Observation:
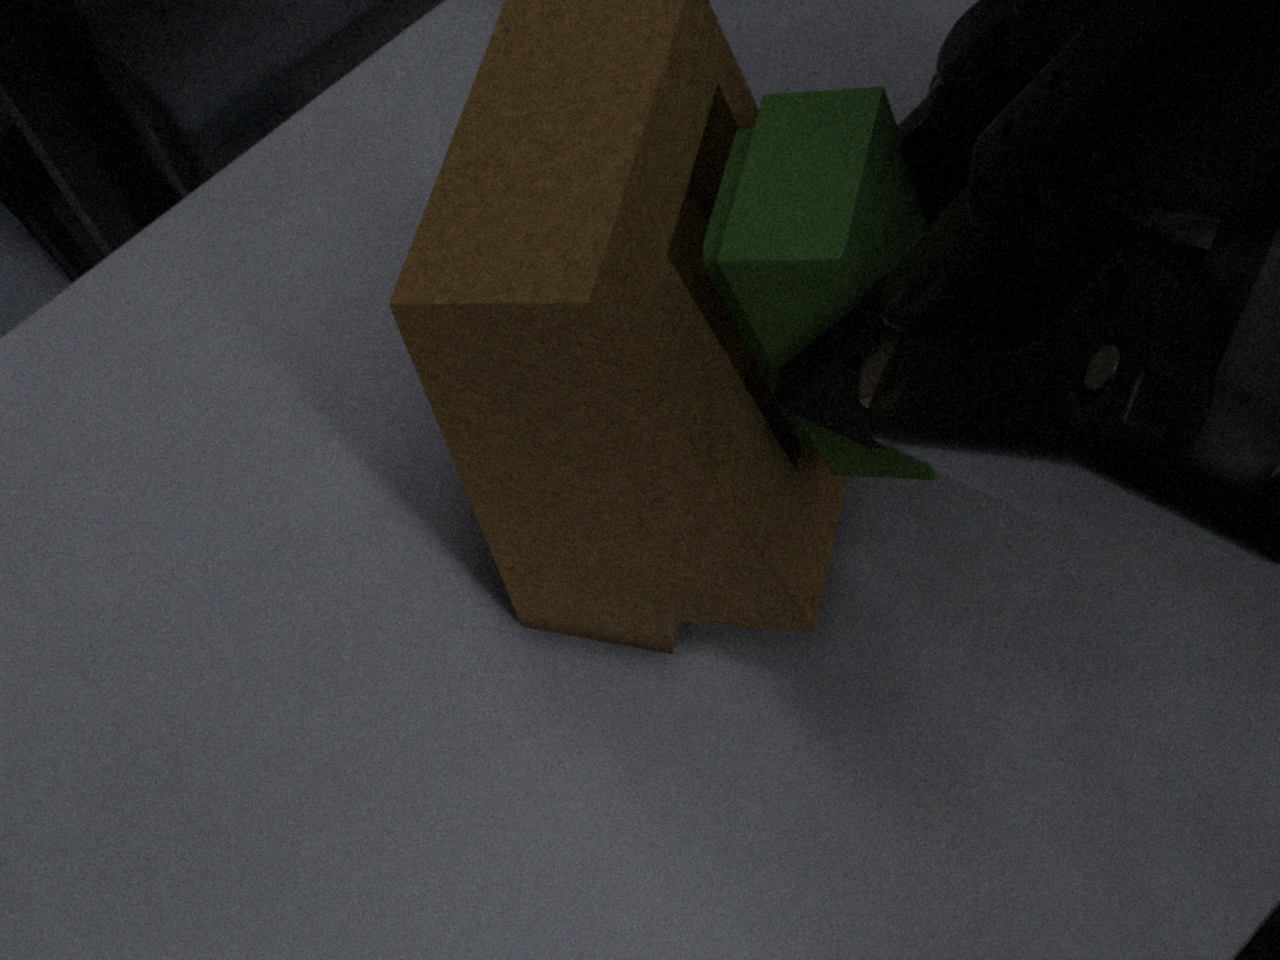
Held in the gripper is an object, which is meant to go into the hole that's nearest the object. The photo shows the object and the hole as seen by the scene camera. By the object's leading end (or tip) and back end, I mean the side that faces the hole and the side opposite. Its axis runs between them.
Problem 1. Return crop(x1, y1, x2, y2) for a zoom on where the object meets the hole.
crop(360, 0, 1150, 790)
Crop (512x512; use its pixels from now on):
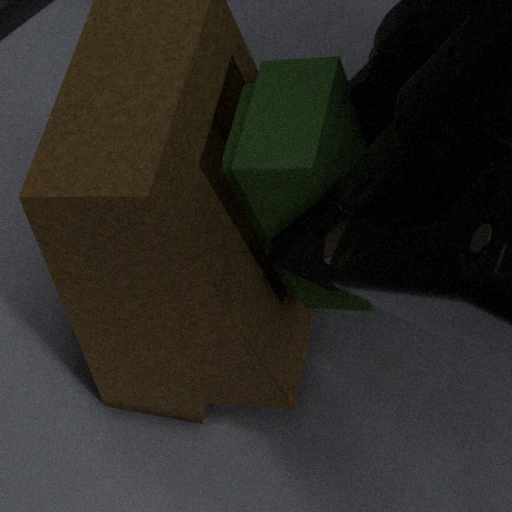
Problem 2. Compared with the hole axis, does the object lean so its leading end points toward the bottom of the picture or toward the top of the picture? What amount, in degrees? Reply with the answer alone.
0 degrees
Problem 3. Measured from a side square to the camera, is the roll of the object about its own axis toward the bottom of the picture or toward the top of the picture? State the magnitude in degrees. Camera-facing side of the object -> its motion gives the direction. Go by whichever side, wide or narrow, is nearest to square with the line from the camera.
35 degrees up
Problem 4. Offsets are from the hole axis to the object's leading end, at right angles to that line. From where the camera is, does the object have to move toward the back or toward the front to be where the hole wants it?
front
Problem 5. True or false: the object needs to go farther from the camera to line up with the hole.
False
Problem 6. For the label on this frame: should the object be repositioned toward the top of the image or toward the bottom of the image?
Top
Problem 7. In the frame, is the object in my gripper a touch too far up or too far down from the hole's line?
down
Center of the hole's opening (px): x=259, y=189
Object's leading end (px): x=267, y=193
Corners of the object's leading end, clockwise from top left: x=244, y=78, x=307, y=215, x=288, y=294, x=218, y=167
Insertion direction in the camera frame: [-0.89, -0.04, 0.45]
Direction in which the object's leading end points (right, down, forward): [-0.90, -0.05, 0.44]
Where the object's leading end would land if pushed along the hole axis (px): x=261, y=193
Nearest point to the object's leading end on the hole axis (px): x=265, y=188
